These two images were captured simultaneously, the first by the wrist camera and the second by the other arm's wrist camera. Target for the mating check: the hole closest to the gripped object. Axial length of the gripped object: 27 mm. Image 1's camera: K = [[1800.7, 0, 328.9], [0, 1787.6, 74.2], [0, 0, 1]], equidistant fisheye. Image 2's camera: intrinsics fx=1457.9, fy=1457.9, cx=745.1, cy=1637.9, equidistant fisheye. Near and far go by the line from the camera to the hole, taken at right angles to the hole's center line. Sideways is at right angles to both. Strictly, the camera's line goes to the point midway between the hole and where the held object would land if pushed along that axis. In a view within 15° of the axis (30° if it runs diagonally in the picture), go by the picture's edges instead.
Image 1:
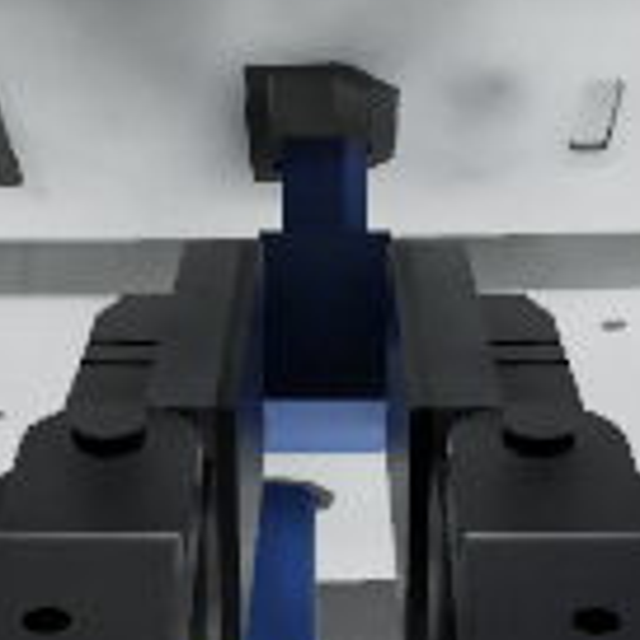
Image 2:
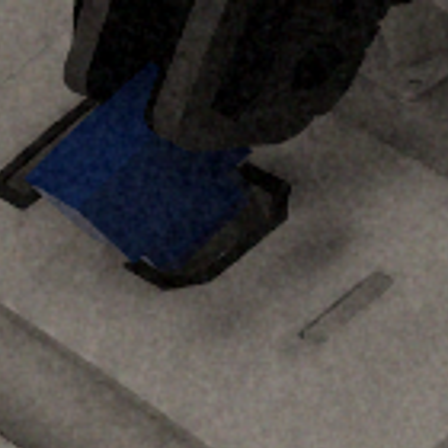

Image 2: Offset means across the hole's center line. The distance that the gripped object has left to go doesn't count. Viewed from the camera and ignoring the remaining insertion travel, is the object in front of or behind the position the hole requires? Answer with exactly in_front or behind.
in_front

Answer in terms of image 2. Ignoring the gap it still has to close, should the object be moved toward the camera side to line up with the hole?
No

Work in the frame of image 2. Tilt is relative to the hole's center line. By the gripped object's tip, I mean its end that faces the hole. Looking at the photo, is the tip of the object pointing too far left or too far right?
It's pointing too far right.
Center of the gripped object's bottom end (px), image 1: (324, 169)
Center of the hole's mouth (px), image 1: (321, 126)
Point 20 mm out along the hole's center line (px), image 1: (324, 309)
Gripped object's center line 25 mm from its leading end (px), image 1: (324, 413)
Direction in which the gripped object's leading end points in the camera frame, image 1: [0.00, -0.90, 0.43]
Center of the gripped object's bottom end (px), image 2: (198, 224)
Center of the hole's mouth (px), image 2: (214, 230)
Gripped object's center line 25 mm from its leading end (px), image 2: (117, 139)
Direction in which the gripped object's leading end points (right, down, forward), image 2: [0.08, -0.38, 0.92]
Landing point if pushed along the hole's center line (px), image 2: (207, 238)
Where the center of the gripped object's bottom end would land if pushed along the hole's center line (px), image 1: (323, 134)
